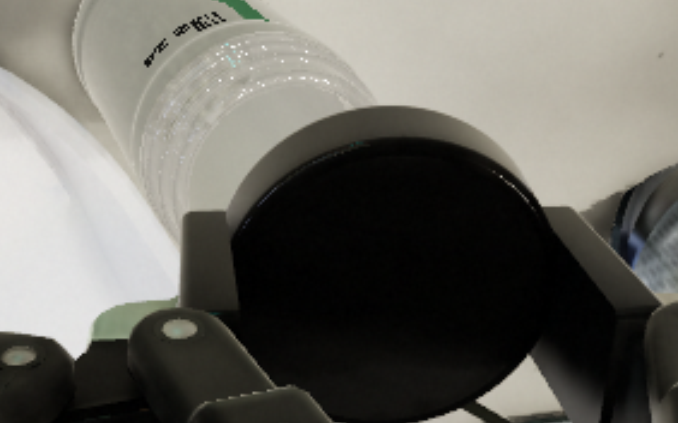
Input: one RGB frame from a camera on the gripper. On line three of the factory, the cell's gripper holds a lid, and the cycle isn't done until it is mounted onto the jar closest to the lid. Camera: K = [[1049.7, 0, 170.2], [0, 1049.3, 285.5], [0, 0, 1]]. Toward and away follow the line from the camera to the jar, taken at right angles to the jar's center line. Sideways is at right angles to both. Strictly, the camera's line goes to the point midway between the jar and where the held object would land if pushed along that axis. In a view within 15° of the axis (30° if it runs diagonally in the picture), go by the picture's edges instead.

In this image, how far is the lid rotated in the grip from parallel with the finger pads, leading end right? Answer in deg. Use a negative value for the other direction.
2

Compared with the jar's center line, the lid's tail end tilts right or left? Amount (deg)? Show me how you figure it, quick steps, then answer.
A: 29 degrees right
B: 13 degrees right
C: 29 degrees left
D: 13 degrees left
Leading end at (375, 254)
10 mm back along its center line: (385, 286)
If it were straight, that would be at (402, 284)
The difference has a component of 15.1 px left
At about 6.77 px/mm, that's 15.1 / 6.77 = 2.2 mm
Its tail end leans asin(2.2 / 10) = 13° that way, so its leading end points right
Answer: D

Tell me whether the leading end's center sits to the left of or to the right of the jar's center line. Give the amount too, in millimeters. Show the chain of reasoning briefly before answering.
Leading end at (375, 254), jar at (287, 185)
Gap along the axis ≈ 31.7 mm
Pushed straight on, it lands at (306, 177)
Its miss has a component of 19.2 px right
Scale that way ≈ 5.52 px/mm
Offset = 19.2 / 5.52 = 3.5 mm
Answer: right, 3.5 mm
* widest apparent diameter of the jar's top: 237 px
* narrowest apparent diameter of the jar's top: 201 px
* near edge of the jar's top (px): (215, 105)
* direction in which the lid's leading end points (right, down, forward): [0.03, -0.51, 0.86]
